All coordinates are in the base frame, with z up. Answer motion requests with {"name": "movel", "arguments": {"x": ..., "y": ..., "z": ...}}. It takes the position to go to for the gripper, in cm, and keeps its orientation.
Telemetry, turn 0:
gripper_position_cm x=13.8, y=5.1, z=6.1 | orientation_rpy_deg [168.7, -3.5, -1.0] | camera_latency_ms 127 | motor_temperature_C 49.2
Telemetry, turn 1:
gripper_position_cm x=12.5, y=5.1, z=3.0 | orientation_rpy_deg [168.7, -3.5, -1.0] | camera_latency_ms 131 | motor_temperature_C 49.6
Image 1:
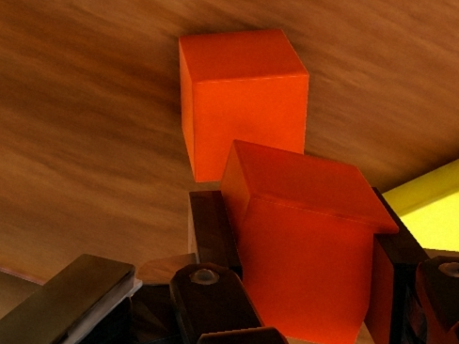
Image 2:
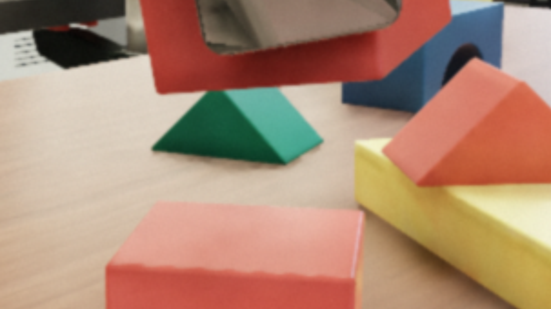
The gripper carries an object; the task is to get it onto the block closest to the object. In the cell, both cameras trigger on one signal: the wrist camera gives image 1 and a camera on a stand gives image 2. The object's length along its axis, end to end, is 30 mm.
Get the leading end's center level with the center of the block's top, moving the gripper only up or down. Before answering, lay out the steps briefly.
Now at x=12.5, y=5.1, z=3.0
Move by x=0.0, y=0.0, z=-2.3
x: 12.5 + 0.0 = 12.5
y: 5.1 + 0.0 = 5.1
z: 3.0 - 2.3 = 0.7
Answer: {"name": "movel", "arguments": {"x": 12.5, "y": 5.1, "z": 0.7}}

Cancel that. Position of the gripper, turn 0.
x=13.8, y=5.1, z=6.1

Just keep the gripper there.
{"name": "movel", "arguments": {"x": 12.5, "y": 5.1, "z": 3.0}}
